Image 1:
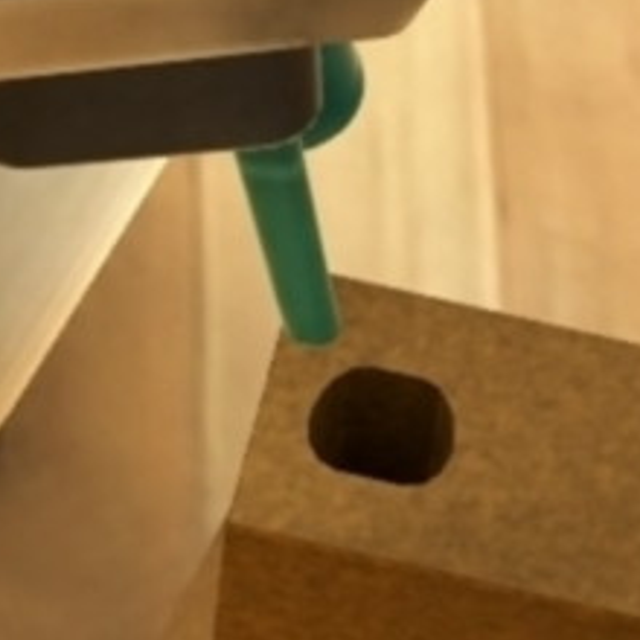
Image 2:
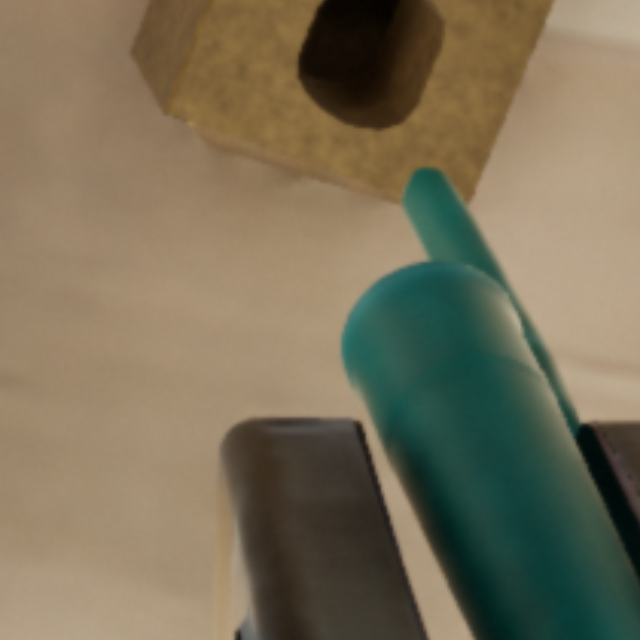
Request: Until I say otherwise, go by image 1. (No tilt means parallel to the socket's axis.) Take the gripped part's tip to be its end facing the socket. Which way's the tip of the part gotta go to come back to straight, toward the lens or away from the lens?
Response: Toward

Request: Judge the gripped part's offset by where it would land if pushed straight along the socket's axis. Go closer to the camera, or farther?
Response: Farther.

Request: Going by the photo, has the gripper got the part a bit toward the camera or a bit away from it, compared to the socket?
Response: A bit toward the camera, 2.2 mm.

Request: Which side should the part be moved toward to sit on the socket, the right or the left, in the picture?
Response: right

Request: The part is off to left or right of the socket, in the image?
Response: Left

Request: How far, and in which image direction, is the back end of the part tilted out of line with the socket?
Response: 10° to the left
